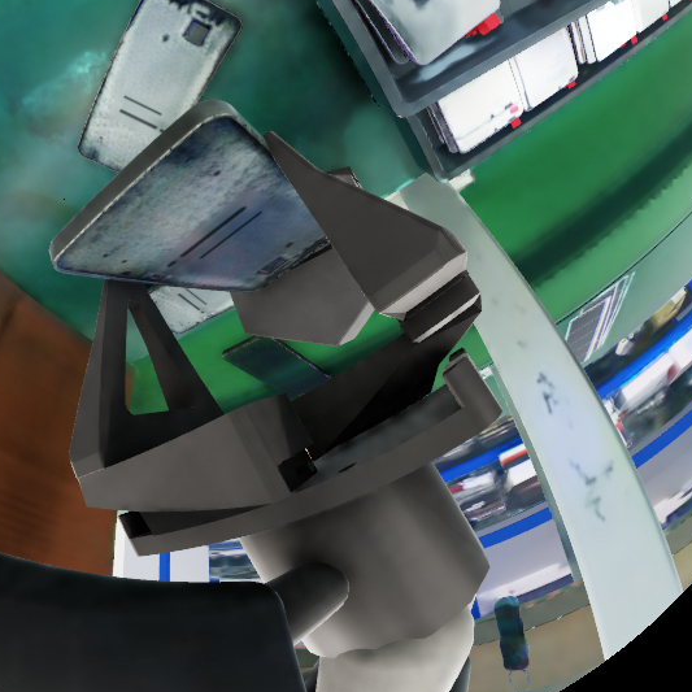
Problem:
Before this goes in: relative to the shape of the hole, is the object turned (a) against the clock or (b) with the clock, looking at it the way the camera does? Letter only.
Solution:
a
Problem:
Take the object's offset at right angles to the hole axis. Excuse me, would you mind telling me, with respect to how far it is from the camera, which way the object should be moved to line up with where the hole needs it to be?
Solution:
Farther from the camera
